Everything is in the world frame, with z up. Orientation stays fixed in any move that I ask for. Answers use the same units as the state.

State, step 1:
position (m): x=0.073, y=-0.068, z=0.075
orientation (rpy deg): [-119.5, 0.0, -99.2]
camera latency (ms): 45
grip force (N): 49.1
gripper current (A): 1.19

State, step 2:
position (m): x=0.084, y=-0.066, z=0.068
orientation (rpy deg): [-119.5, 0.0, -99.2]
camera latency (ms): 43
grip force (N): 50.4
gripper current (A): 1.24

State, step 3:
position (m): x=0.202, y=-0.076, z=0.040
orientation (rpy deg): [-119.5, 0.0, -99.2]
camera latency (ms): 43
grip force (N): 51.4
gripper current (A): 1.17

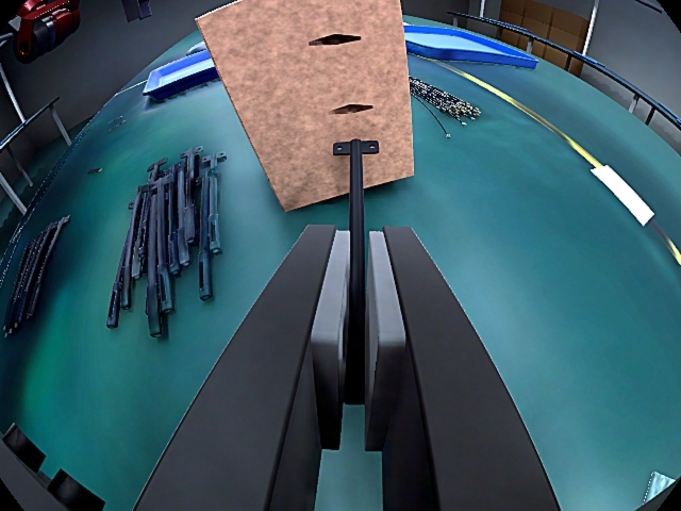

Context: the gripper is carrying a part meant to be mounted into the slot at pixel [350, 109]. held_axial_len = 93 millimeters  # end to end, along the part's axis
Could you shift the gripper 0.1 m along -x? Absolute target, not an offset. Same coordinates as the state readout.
x=0.102, y=-0.076, z=0.040

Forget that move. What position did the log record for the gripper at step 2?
x=0.084, y=-0.066, z=0.068
